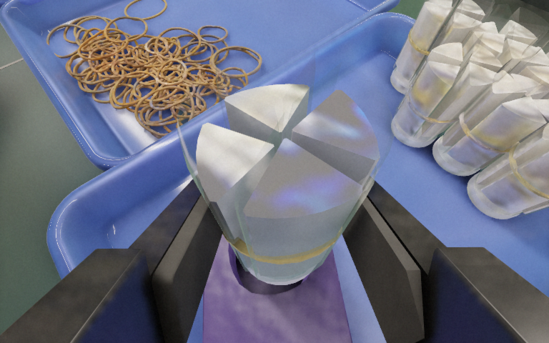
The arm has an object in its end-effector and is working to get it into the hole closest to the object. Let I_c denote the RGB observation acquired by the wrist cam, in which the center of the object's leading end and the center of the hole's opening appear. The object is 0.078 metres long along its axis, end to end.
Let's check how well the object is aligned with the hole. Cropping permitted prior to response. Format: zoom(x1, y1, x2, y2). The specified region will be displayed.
zoom(90, 53, 380, 343)
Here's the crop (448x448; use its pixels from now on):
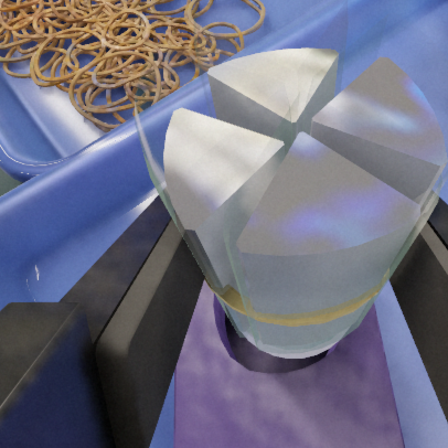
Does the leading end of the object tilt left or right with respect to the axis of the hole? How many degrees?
Right, 1.0 degrees
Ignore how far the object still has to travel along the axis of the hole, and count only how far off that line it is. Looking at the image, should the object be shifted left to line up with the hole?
Yes
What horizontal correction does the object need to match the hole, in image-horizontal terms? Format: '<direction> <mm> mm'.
left 3.9 mm
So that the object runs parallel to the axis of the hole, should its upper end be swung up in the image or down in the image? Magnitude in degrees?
Down, 6.7 degrees
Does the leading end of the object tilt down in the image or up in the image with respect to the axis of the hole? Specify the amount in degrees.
Down, 6.7 degrees
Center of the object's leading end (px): (293, 291)
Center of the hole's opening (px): (279, 300)
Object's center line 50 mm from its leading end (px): (295, 198)
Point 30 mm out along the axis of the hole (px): (279, 274)
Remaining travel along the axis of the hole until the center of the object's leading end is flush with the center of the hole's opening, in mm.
Can't tell exactly when looking along the axis: about 4 to 18 mm. A look from the side would help.
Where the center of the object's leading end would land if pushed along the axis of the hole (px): (292, 298)
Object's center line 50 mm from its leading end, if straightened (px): (301, 227)
